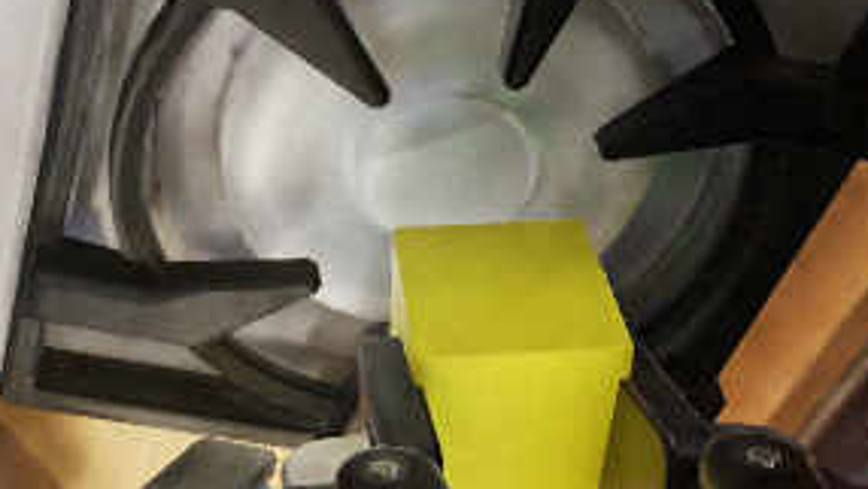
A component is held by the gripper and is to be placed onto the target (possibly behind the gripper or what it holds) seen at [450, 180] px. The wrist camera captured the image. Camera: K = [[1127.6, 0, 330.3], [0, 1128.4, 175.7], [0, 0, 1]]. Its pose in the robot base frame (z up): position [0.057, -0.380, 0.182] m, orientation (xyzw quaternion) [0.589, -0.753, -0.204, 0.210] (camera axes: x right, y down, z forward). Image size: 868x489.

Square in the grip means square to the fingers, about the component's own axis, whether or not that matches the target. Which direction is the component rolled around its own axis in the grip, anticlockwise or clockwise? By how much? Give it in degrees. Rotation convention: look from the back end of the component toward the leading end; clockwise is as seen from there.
1 degree anticlockwise

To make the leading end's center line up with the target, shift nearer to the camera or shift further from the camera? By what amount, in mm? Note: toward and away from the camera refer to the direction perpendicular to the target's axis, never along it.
7.2 mm nearer

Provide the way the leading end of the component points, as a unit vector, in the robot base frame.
[0.01, -0.02, -1.00]

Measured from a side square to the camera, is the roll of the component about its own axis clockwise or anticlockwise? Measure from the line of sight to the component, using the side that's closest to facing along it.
Clockwise

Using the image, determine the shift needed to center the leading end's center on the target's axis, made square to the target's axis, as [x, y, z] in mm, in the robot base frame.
[7.2, 0.1, 0.0]

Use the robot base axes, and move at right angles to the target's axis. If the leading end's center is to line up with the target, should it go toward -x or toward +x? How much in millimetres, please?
7.2 mm +x

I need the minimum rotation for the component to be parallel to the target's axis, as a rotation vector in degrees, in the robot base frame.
[1, 1, 0]

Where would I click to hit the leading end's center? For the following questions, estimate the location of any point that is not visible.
(481, 293)

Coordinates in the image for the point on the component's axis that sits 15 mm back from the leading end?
(498, 359)

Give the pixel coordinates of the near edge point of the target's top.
(430, 110)

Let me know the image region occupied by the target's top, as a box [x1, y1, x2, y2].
[366, 107, 535, 248]

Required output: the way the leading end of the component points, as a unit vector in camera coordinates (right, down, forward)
[-0.06, -0.57, 0.82]

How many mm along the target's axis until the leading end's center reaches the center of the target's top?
22.2 mm

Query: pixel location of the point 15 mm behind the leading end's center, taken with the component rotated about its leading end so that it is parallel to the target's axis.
(500, 358)

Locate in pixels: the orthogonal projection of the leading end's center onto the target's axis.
(474, 259)

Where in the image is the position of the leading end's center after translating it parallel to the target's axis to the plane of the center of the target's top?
(458, 212)
